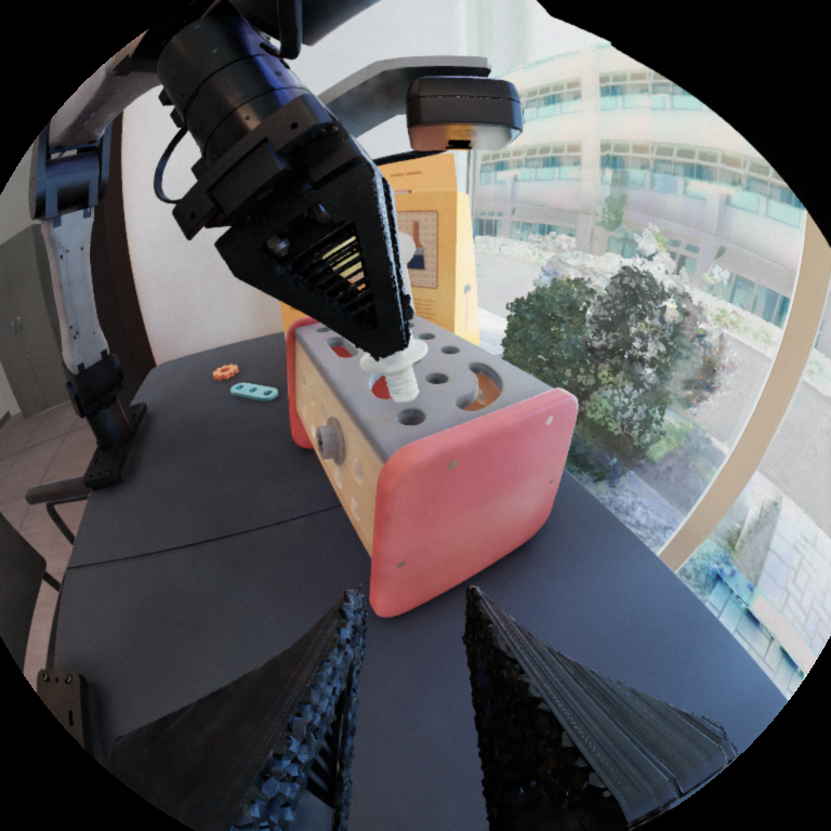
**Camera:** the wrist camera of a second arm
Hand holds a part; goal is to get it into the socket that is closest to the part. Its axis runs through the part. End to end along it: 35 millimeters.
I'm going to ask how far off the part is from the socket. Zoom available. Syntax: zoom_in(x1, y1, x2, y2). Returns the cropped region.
zoom_in(350, 340, 460, 450)
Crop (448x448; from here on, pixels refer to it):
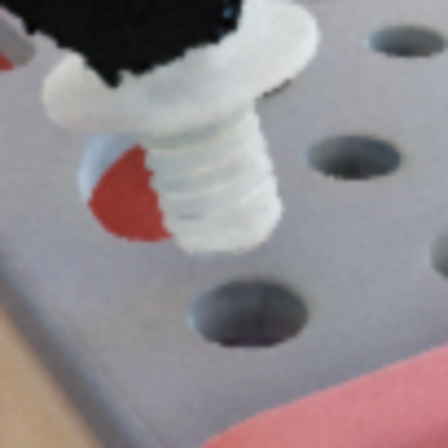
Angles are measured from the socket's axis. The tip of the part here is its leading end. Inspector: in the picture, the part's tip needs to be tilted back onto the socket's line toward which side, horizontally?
Left
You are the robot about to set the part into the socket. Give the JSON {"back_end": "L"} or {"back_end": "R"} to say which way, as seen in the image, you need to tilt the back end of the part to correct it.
{"back_end": "R"}
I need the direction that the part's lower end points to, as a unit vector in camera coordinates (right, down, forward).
[0.23, 0.83, 0.51]
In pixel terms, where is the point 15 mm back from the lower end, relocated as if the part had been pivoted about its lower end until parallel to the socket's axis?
(230, 129)
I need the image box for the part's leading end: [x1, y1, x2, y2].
[179, 207, 282, 262]
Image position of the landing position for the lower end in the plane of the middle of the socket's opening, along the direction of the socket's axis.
(231, 302)
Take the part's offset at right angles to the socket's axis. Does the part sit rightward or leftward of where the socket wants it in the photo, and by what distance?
Leftward, 2.4 mm
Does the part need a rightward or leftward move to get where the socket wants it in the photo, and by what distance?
Rightward, 2.4 mm
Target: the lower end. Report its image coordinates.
(230, 234)
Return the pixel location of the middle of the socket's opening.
(249, 312)
